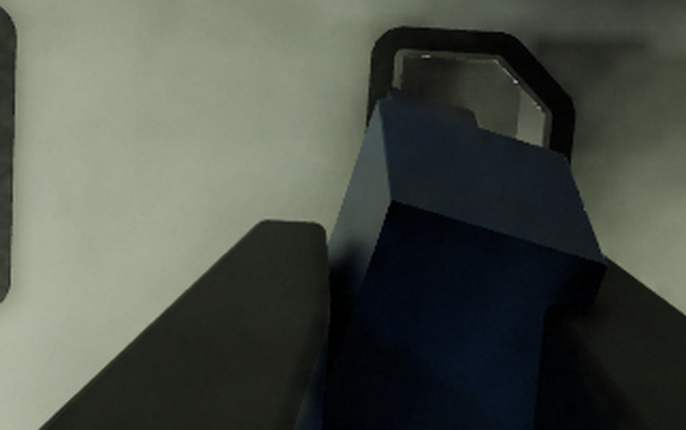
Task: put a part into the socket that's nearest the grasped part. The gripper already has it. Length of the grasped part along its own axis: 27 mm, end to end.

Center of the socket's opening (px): (463, 187)
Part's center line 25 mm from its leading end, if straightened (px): (433, 397)
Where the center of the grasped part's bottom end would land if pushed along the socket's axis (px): (406, 199)
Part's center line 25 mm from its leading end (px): (435, 390)
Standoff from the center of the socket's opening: 2 mm
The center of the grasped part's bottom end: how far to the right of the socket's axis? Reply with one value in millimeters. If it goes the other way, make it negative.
-4
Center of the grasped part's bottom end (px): (408, 213)
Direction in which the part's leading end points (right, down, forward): [0.00, -0.23, 0.97]
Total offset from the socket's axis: 4 mm
